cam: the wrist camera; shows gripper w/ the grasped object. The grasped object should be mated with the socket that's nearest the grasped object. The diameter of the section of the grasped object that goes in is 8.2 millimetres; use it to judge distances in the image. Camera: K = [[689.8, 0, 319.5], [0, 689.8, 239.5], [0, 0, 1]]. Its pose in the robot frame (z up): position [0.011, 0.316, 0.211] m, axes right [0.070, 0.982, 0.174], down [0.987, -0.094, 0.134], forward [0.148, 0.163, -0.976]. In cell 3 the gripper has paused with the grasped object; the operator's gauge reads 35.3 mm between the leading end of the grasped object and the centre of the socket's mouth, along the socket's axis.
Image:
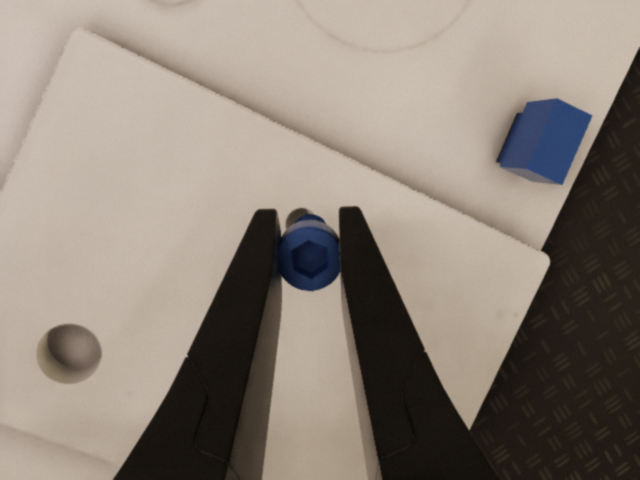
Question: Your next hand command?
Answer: Tilt the grasped object's rear end 9 degrees right and 4 degrees toward the top of the picture, pivoting on its leading end. Shift the grasped object 3.3 mm right and 2.4 mm toward the bottom of the picture. Then slide it straight in.
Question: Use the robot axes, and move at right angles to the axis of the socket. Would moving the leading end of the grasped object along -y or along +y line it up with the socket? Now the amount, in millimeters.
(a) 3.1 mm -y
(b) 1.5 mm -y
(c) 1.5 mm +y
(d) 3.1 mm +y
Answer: d
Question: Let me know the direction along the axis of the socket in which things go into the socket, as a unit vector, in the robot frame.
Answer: [0.00, 0.00, -1.00]
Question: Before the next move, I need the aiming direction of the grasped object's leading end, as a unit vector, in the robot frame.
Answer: [-0.06, 0.17, -0.98]
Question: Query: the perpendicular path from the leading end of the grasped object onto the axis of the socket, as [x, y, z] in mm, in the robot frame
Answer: [2.6, 3.1, 0.0]
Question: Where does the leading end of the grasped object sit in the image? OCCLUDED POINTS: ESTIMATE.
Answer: [310, 231]
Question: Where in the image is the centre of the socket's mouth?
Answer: [301, 224]
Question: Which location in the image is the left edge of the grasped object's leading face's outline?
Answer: [292, 230]
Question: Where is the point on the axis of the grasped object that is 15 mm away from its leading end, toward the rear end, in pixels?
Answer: [309, 245]
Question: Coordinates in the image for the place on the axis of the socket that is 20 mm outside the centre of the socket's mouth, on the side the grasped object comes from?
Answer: [313, 232]
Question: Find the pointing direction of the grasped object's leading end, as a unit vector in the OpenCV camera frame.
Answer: [-0.01, -0.21, 0.98]
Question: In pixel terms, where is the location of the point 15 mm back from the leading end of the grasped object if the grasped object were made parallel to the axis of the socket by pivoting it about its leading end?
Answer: [321, 239]
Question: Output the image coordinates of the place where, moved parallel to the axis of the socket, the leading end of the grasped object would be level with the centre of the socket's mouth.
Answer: [290, 215]
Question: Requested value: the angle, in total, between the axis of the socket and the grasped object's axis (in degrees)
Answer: 10
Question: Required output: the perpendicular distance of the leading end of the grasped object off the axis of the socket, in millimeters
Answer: 4.1
